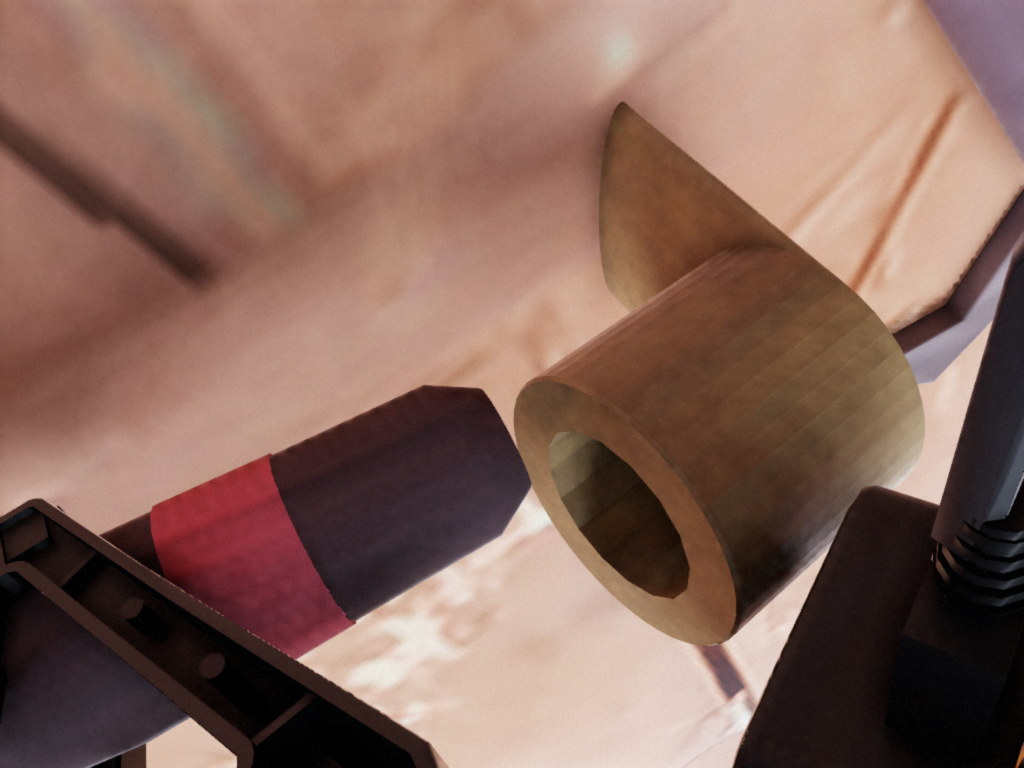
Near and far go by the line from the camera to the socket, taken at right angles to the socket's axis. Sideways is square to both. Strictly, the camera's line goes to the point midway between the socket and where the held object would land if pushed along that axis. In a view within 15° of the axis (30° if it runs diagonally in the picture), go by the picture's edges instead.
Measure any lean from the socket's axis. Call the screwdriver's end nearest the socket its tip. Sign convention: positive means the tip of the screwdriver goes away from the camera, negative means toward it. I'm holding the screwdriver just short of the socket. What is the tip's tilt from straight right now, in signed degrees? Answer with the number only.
-15
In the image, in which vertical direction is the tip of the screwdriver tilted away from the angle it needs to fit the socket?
Down
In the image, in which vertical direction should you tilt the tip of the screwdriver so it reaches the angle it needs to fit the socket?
Up
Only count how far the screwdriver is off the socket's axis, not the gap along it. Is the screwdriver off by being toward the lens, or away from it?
Away from the lens, 1.8 mm.
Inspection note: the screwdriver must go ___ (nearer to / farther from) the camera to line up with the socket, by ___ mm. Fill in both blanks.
Nearer to, 1.8 mm
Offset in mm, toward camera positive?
-1.8 mm
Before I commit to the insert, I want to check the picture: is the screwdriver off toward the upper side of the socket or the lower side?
It's off toward the upper side in the picture.
